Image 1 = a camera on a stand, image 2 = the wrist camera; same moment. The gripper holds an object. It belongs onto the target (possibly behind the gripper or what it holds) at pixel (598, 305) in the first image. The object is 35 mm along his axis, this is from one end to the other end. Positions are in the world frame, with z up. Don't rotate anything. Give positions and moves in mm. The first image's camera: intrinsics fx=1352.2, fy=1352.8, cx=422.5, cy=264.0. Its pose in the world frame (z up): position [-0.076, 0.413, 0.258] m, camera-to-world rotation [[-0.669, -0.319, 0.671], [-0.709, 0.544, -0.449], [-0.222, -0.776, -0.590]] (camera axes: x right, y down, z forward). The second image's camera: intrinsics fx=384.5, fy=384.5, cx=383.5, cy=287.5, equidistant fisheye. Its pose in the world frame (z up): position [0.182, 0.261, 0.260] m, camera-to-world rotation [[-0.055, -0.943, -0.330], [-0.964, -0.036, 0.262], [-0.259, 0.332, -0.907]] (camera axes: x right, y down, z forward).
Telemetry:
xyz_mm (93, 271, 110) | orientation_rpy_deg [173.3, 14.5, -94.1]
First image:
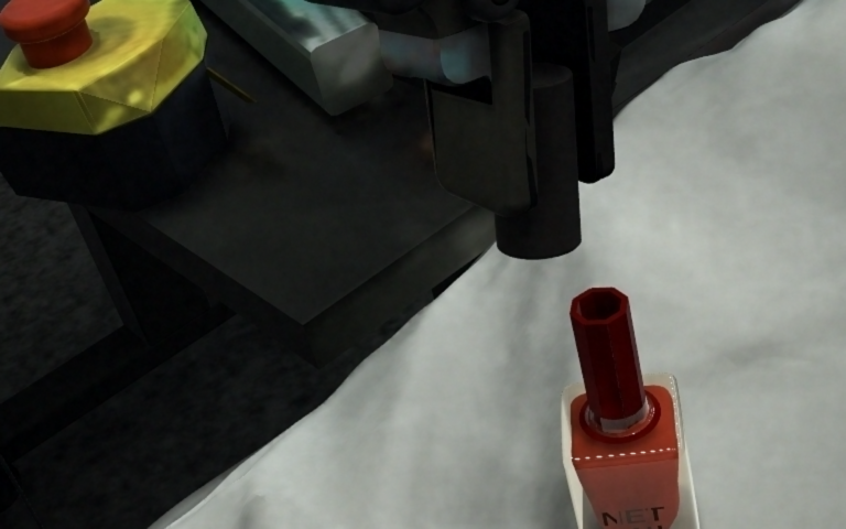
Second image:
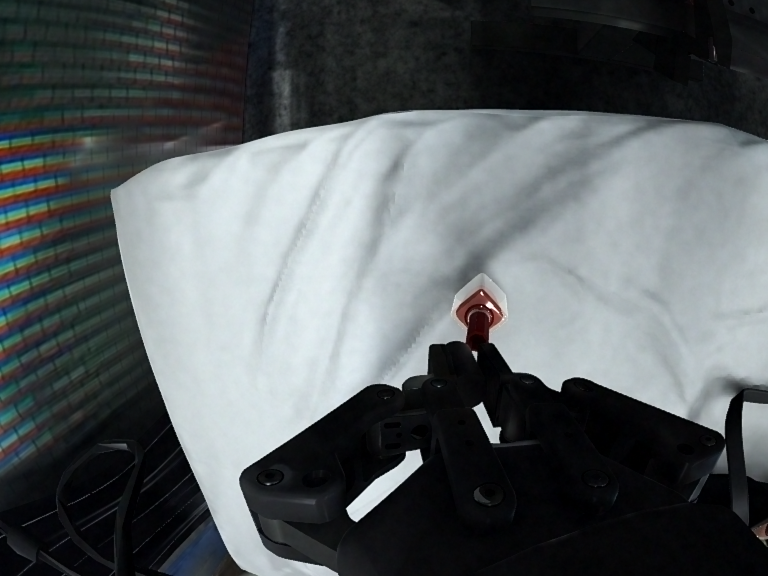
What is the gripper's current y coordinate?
271
